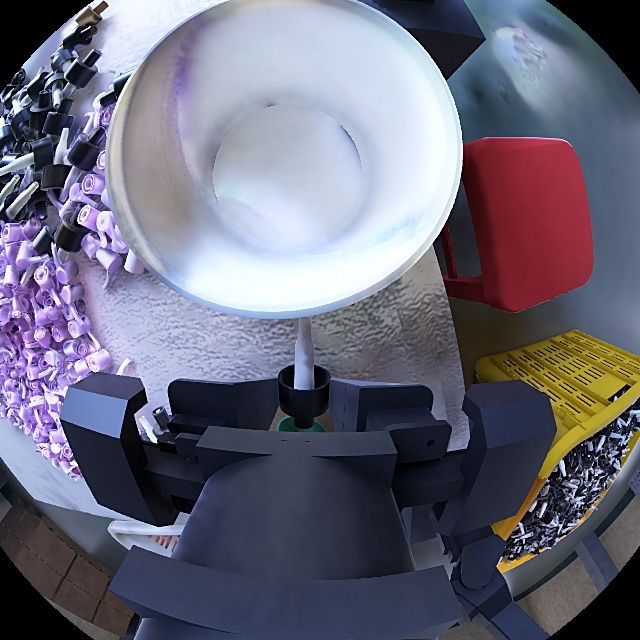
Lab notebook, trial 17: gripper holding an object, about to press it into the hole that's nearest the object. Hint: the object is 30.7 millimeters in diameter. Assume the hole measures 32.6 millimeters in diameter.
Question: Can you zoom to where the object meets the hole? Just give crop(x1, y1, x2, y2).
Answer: crop(220, 290, 430, 500)
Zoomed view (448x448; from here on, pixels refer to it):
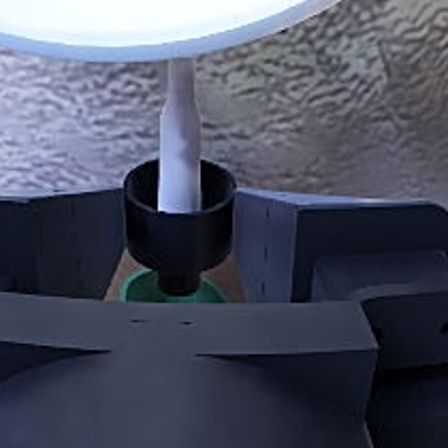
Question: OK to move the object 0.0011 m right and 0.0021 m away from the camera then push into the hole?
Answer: Not yet. Swing the object's tail end 11.6° right and 3.3° away from the camera, pivoting on its leading end. Then make that move, and slide it straight in.
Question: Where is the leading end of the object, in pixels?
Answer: [178, 282]
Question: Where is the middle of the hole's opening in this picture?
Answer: [176, 302]
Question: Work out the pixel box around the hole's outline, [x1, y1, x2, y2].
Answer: [125, 269, 226, 339]
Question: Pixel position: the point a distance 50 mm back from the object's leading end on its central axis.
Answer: [180, 134]
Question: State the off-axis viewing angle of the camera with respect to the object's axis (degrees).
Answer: 48.8°
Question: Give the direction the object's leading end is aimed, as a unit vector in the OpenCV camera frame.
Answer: [-0.04, 0.94, 0.33]
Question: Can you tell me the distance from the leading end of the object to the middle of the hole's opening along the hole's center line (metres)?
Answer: 0.0101 m
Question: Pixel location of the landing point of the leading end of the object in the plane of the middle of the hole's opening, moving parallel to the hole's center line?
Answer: [172, 305]
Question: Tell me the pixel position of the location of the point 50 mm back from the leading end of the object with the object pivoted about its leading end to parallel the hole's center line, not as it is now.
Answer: [220, 137]
